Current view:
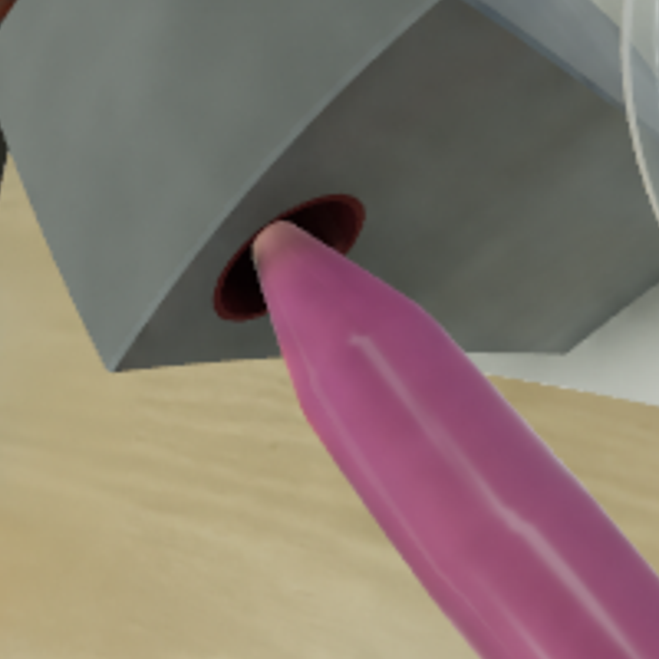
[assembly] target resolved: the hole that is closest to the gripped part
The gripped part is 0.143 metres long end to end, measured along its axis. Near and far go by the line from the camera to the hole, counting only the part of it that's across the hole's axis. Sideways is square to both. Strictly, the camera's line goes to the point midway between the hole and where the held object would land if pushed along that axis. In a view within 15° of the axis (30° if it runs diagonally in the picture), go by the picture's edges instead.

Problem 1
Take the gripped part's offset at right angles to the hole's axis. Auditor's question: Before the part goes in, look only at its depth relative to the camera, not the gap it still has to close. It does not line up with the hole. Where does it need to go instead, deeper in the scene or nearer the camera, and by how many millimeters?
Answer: Deeper in the scene, 9.4 mm
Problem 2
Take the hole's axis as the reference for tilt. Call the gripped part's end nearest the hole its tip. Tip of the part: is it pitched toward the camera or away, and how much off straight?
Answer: Away, 6°
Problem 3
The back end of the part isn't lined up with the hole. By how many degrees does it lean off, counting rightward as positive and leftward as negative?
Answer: +4°
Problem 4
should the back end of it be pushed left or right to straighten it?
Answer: left
